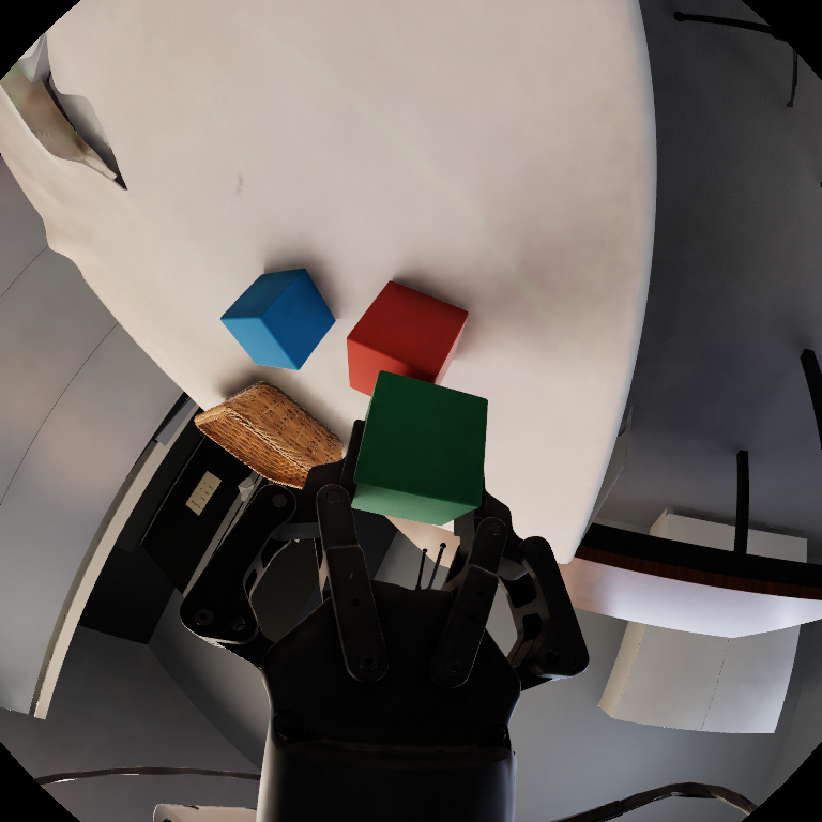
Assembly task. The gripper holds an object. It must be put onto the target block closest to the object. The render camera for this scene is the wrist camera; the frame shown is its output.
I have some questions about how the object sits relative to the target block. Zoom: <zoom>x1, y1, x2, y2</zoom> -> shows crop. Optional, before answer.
<zoom>290, 300, 610, 620</zoom>
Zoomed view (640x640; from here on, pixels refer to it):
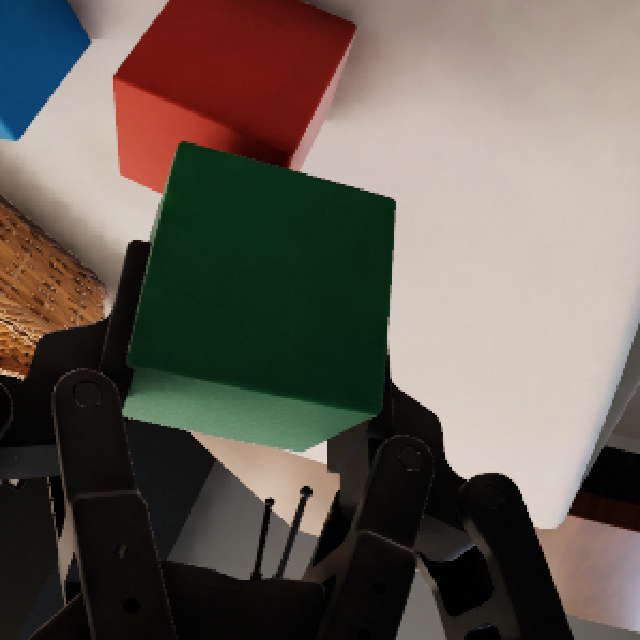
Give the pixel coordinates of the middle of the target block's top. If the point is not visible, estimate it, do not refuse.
(193, 166)
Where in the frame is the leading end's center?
(262, 217)
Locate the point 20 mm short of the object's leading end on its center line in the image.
(250, 292)
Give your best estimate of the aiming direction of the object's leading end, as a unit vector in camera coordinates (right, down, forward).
[0.15, -0.86, 0.48]
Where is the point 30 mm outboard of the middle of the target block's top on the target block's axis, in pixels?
(140, 257)
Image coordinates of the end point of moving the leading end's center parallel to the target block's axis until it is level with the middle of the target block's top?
(281, 180)
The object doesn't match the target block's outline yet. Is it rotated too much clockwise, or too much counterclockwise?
It's rotated too much clockwise.
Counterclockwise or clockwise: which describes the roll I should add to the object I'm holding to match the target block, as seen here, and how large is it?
Counterclockwise, 7°.
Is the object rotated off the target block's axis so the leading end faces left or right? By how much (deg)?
15° left
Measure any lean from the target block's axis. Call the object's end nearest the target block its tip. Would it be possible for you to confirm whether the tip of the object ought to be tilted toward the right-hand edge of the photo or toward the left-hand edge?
It ought to be tilted toward the right-hand edge.
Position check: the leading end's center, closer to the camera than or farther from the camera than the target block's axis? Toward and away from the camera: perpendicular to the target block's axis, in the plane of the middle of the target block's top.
Closer
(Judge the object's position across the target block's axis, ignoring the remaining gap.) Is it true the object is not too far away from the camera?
Yes
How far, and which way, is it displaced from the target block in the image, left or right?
21.8 mm right
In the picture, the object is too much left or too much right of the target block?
Too much right
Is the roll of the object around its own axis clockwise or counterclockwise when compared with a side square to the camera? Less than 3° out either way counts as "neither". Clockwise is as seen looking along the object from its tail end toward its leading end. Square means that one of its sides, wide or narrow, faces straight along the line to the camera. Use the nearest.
Clockwise
